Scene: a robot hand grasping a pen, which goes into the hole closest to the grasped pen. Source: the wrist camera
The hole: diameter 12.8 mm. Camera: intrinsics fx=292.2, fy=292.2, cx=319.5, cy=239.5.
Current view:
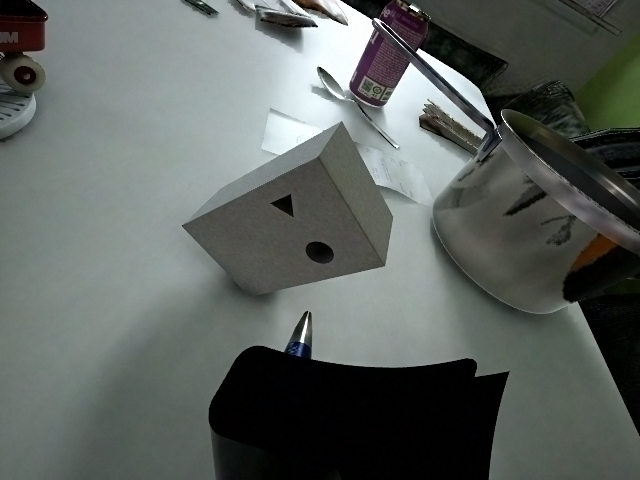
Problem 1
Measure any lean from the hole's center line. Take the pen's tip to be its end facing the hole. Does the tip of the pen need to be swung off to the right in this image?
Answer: Yes.
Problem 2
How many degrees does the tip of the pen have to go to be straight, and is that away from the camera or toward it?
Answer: 9°, toward the camera
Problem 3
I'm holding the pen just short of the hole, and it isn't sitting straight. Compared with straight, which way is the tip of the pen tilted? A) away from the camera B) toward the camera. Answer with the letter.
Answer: A
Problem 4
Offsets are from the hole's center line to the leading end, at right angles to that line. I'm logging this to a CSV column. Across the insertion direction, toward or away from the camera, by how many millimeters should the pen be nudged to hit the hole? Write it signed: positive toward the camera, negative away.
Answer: -6.4
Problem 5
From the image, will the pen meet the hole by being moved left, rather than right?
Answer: Yes
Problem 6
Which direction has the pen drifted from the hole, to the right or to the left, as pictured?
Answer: It has drifted to the right.
